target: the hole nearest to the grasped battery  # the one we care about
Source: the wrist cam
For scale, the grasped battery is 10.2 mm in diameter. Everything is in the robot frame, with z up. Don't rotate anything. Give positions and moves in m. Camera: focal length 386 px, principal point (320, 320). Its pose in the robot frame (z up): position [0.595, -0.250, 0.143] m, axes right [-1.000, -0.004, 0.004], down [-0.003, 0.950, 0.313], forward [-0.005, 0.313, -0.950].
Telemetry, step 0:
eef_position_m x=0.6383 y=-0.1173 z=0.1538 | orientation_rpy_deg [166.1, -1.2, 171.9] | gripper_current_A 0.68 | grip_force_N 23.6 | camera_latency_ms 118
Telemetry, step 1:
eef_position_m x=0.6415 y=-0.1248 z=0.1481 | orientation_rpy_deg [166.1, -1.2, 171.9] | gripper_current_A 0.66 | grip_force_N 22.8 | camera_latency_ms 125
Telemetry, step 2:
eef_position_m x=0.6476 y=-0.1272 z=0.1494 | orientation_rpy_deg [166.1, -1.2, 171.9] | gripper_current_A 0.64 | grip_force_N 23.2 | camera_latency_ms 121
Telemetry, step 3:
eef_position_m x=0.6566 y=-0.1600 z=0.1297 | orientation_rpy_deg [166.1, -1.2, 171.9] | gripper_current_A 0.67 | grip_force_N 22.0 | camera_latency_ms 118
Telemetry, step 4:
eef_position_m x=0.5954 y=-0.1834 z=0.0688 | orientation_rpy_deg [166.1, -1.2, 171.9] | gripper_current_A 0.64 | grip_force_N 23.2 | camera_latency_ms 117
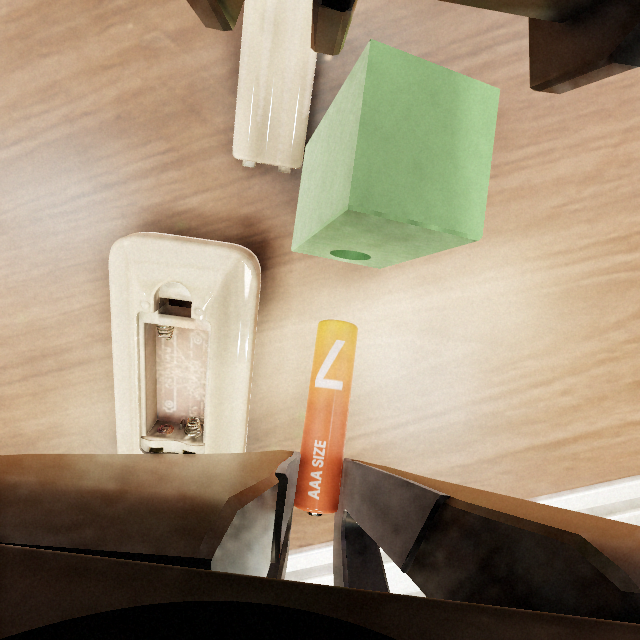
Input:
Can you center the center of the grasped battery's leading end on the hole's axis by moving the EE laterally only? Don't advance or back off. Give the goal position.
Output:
x=0.5945 y=-0.1823 z=0.0661
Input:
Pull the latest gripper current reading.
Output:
0.64 A
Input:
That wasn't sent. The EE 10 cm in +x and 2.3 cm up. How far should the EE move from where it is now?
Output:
x=0.1000 y=0.0000 z=0.0230
